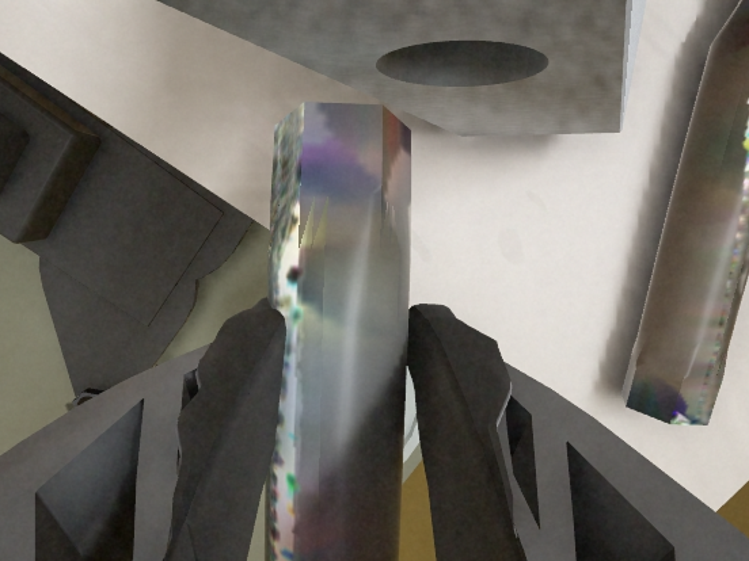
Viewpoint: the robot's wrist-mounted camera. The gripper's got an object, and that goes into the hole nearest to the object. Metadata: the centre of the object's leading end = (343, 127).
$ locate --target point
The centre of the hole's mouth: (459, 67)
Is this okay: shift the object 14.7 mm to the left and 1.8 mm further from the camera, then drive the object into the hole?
Not yet. That move goes the wrong way. Swing the object's tail end 12° further from the camera, pivoting on its leading end. Move the object 14.7 mm to the right and 1.8 mm further from the camera. Then guide it straight in.
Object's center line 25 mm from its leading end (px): (338, 314)
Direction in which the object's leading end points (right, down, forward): [0.03, -1.00, -0.07]
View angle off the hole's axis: 76°
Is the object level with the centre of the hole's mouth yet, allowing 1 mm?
No
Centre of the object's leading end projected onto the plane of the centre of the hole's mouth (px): (345, 61)
